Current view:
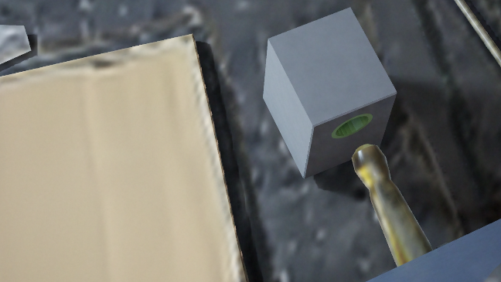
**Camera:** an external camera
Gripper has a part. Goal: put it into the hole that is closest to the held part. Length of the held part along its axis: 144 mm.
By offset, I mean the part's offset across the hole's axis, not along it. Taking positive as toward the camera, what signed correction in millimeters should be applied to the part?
-5.0 mm

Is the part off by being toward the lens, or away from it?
Toward the lens, 5.0 mm.

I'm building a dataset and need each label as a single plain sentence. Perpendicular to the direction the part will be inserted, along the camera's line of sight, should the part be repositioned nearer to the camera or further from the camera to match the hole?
It should be repositioned further from the camera.

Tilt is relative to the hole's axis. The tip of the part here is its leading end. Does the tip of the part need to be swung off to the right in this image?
No.

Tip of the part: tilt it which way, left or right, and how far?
3.0° to the left

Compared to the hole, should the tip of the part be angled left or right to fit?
Left.

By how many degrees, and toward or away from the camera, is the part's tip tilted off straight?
2.6 degrees, toward the camera.

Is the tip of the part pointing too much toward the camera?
Yes

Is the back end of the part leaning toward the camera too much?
No
